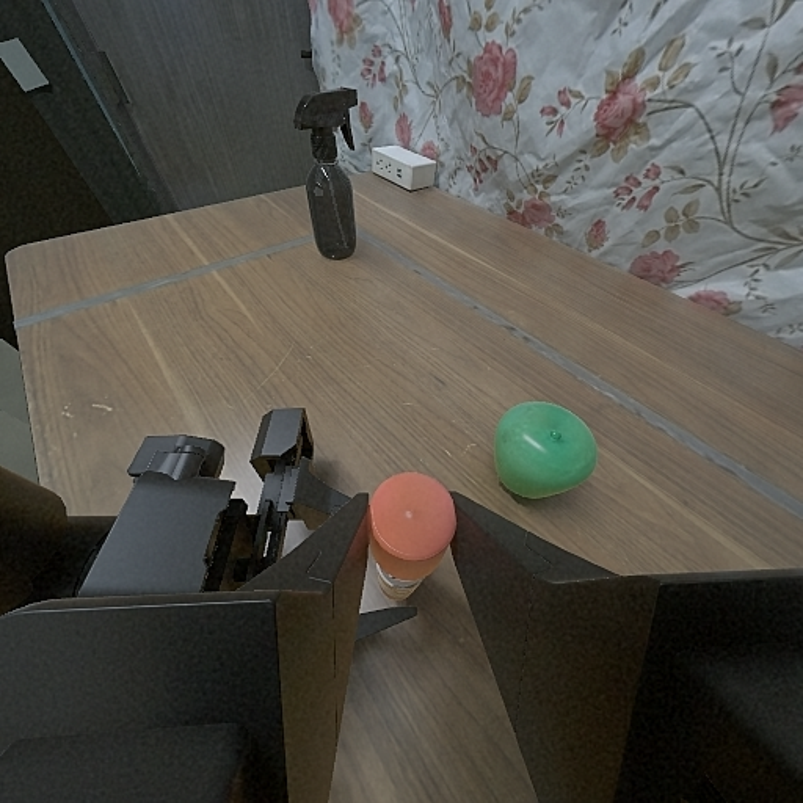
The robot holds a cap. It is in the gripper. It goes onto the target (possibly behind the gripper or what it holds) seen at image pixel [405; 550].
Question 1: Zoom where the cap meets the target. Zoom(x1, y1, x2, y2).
zoom(360, 450, 520, 610)
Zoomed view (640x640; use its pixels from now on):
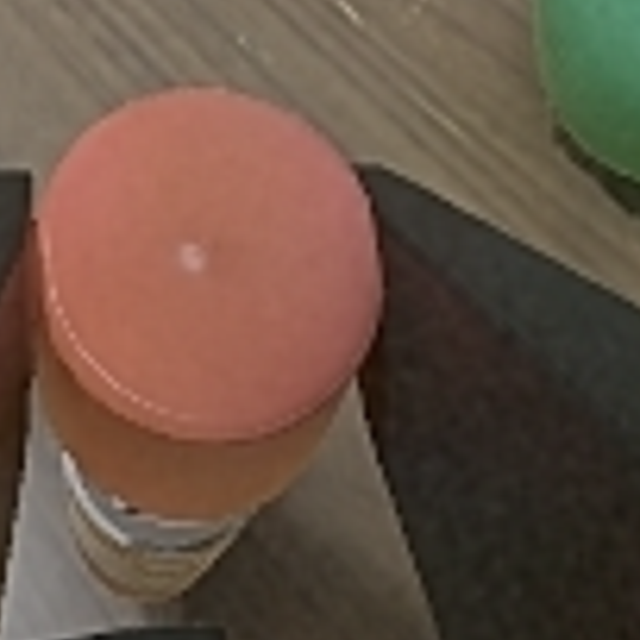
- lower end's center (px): (187, 350)
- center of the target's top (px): (177, 399)
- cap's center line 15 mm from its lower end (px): (199, 290)
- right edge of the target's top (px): (288, 400)
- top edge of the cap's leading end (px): (185, 204)
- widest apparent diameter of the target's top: 242 px
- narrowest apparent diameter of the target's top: 218 px
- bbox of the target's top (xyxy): [67, 285, 286, 527]
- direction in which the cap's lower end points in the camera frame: [-0.05, 0.67, 0.74]
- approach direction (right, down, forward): [-0.05, 0.60, 0.80]

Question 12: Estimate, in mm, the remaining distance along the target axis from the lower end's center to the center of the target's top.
Hard to tell when looking along the axis: roughly 18 to 34 mm. A side view would help.
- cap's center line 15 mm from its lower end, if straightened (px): (199, 306)
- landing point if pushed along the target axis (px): (170, 414)

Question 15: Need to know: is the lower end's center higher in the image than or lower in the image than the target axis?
lower

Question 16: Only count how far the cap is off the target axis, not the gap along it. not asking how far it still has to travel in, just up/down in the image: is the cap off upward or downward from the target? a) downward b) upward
a

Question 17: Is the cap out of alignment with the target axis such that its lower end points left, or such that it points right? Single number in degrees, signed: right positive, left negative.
0
